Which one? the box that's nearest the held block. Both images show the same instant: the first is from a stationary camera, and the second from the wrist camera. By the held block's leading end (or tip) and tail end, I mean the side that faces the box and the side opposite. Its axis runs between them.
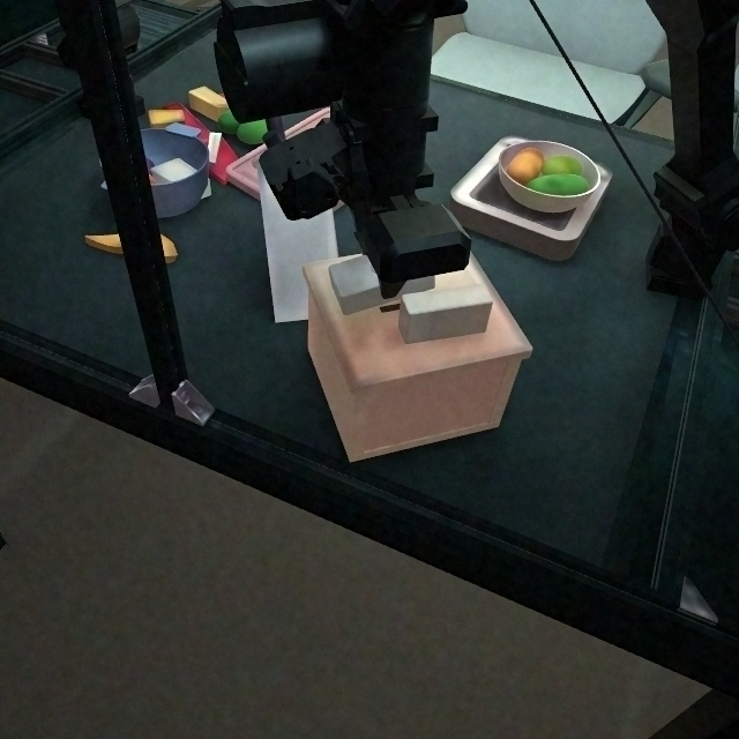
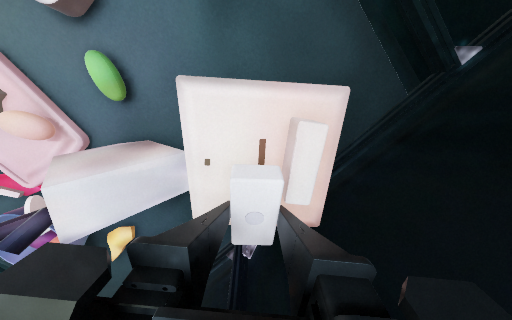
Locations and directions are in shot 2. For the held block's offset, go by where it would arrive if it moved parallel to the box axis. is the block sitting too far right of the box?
no
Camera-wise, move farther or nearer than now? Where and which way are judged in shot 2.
Nearer
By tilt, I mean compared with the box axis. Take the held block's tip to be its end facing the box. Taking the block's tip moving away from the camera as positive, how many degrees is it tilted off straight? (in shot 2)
-10.2°
